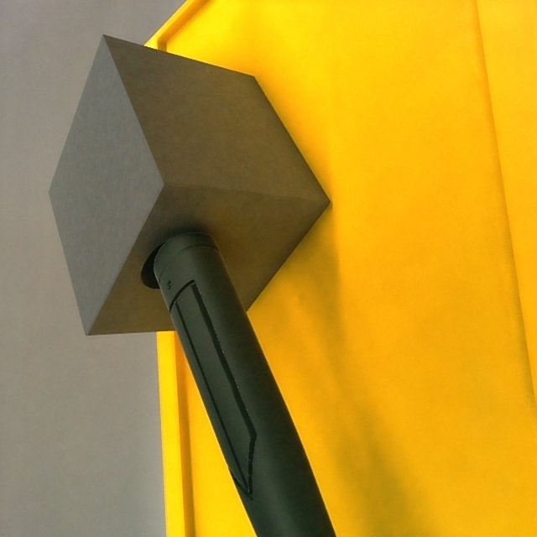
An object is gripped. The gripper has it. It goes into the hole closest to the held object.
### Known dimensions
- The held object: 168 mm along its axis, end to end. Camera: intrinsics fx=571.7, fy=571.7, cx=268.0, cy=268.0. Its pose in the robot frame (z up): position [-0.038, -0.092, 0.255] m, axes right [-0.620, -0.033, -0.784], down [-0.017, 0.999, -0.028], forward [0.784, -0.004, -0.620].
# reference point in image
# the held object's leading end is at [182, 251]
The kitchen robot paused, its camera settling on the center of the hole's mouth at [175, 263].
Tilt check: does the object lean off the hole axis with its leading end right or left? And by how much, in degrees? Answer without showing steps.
0 deg
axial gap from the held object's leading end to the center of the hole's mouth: 0.8 mm
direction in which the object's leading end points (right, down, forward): [-0.38, -0.77, 0.52]
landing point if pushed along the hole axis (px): [181, 248]

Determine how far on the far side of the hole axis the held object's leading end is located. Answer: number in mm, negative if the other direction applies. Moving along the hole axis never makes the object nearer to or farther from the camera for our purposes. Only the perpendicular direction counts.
-5.1

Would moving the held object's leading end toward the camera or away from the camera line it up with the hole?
away

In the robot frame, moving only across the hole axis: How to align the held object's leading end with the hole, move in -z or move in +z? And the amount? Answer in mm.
-z, 0.9 mm

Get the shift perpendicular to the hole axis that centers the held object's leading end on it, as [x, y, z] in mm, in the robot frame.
[4.4, 3.8, -0.9]

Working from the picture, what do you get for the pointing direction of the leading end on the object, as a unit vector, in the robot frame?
[0.66, -0.76, -0.01]
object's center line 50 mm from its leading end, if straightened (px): [256, 434]

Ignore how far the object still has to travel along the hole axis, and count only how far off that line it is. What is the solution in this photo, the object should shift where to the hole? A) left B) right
A

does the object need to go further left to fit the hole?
yes
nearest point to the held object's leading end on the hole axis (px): [176, 265]
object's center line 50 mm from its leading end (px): [255, 434]

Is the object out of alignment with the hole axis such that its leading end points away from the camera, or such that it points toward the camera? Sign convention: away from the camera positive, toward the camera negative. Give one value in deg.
0
